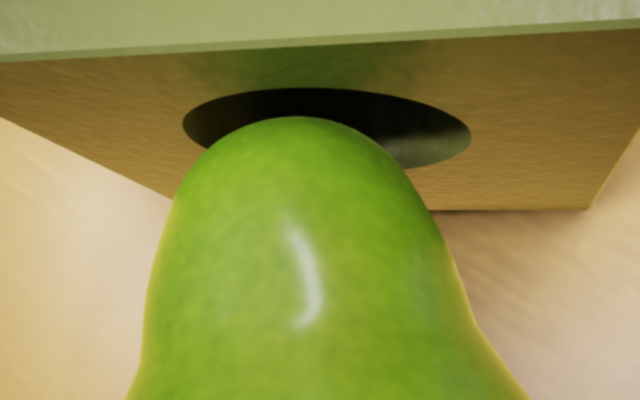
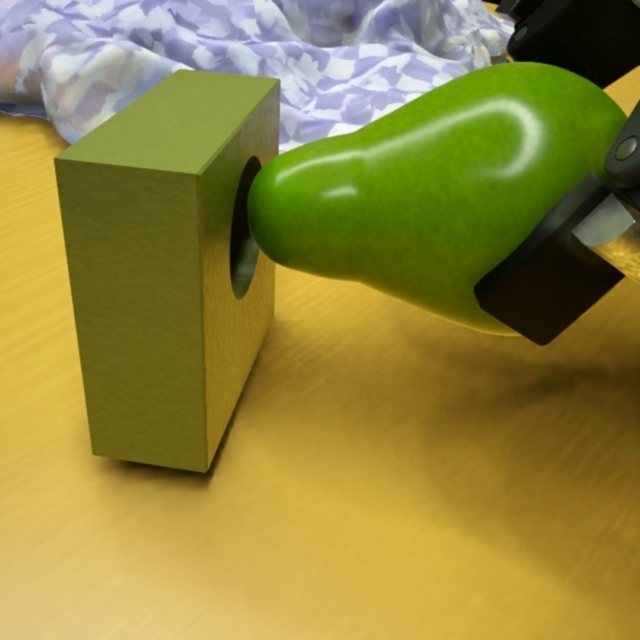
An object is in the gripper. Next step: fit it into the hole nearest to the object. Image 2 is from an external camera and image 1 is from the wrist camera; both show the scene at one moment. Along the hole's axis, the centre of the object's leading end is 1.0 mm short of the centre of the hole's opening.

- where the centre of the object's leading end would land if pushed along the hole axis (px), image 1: (281, 125)
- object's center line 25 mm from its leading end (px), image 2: (346, 209)
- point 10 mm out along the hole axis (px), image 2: (285, 233)
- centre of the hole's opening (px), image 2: (248, 228)
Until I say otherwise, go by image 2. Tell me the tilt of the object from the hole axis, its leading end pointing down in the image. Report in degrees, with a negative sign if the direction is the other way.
8.7
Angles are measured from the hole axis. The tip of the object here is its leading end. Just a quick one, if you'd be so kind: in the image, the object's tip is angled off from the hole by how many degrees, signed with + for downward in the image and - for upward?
+8.7°
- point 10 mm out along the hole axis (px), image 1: (321, 212)
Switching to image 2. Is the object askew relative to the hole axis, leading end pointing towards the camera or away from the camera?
towards
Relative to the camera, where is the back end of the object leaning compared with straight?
Away from the camera
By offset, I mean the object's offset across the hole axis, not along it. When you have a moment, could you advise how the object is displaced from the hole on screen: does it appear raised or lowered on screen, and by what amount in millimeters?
Raised, 4 mm
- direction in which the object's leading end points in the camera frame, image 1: [-0.14, -0.94, 0.31]
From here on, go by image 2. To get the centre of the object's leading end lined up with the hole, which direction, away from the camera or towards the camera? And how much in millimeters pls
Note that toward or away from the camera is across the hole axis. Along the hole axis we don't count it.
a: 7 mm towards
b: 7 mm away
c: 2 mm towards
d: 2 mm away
b
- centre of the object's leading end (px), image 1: (280, 132)
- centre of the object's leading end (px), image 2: (248, 212)
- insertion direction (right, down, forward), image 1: [0.05, -0.98, 0.20]
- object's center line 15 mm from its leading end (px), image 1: (295, 247)
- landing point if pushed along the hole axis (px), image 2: (244, 212)
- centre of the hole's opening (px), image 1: (325, 139)
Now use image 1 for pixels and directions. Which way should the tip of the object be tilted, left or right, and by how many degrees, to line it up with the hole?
Right, 10.4 degrees
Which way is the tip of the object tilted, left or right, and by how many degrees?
Left, 10.4 degrees
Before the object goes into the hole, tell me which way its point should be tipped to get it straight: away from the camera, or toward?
Toward
